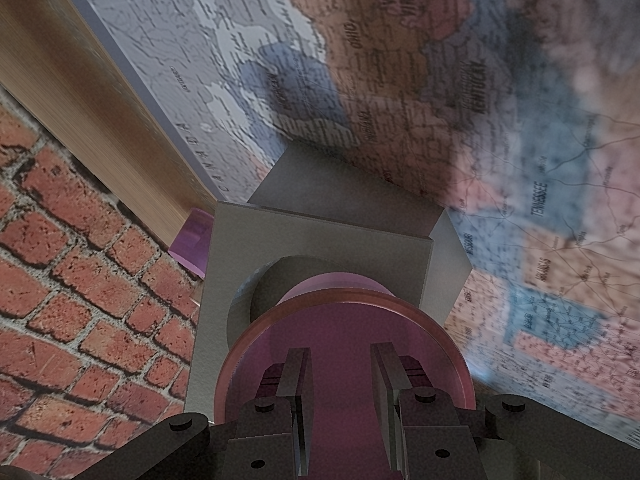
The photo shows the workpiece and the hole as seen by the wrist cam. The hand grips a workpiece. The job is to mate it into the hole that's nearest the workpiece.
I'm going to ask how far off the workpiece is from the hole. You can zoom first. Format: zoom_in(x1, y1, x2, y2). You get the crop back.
zoom_in(170, 100, 550, 480)
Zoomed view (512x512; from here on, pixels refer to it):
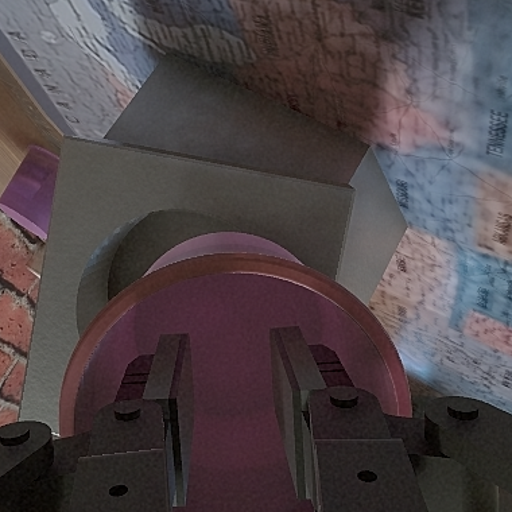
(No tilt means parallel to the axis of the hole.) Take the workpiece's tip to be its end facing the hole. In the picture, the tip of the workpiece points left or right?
left
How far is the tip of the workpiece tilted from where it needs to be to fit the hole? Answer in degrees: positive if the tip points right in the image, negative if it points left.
-9°
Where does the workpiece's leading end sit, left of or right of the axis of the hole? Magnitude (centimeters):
Right, 1.7 cm
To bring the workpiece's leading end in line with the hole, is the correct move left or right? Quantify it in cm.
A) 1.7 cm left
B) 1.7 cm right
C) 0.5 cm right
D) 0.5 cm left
A
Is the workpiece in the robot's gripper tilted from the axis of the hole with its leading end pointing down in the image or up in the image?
Up
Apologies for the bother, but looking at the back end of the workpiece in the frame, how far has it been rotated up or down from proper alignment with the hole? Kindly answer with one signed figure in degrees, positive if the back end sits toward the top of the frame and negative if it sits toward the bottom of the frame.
-7°
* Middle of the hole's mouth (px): [178, 315]
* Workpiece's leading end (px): [227, 327]
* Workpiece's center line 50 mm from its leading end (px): [234, 420]
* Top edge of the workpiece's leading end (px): [228, 231]
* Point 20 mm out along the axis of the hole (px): [163, 333]
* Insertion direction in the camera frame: [0.17, -0.05, 0.98]
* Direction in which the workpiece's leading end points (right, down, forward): [0.01, -0.17, 0.99]
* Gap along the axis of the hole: 1.3 cm
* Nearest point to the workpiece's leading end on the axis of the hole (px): [169, 326]
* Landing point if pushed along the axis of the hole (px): [232, 316]
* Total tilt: 11 deg
